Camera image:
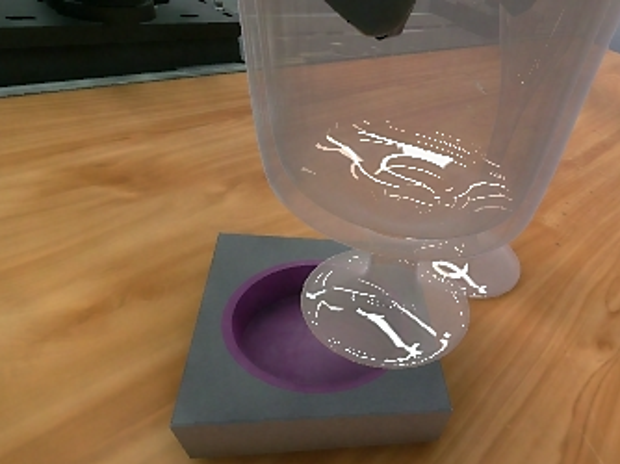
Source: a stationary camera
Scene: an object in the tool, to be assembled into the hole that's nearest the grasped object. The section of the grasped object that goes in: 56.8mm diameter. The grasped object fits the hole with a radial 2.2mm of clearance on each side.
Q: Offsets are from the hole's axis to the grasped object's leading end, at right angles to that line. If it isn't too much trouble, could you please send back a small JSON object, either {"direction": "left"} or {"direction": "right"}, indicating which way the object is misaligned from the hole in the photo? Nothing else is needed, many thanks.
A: {"direction": "right"}
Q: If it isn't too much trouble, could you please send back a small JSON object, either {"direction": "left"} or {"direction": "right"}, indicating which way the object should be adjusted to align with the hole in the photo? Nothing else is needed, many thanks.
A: {"direction": "left"}
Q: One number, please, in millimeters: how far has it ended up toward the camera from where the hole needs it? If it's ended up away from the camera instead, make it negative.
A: +6.3 mm
